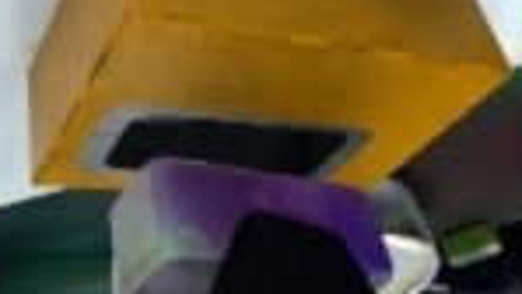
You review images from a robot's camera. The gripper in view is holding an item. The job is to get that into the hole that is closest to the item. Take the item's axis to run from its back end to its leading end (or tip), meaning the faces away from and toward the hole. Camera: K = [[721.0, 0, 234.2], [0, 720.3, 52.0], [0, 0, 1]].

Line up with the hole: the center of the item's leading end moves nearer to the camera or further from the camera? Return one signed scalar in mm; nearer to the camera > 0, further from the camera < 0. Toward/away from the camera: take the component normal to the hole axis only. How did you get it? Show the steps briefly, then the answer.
Leading end at (242, 192), hole at (231, 150)
Gap along the axis ≈ 9.5 mm
Pushed straight in, it lands at (230, 137)
Its miss has a component of 13.5 px nearer to the camera
Scale that way ≈ 3.03 px/mm
Offset = 13.5 / 3.03 = 4.5 mm
Answer: -4.5
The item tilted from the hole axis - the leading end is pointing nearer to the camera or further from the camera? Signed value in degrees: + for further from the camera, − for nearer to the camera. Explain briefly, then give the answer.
If it were straight, the item would be seen about 66° from end-on
It's seen about 60° from end-on
Its back end leans 66 - 60 = 6° nearer to the camera, so its leading end points further from the camera
Answer: 6
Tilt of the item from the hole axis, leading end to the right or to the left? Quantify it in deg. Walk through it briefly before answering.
Leading end at (242, 192)
10 mm back along its center line: (257, 254)
If it were straight, that would be at (256, 257)
The difference has a component of 1.6 px to the right
At about 7.2 px/mm, that's 1.6 / 7.2 = 0.2 mm
Its back end leans asin(0.2 / 10) = 1° that way, so its leading end points to the left
Answer: left, 1 degree
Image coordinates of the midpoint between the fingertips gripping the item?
(259, 250)
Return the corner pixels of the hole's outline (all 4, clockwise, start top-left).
(135, 112), (356, 134), (306, 179), (98, 168)
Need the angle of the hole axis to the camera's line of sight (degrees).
62 degrees
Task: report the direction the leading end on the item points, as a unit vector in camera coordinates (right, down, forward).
[-0.20, -0.73, 0.66]
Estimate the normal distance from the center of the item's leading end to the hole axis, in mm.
4.5 mm
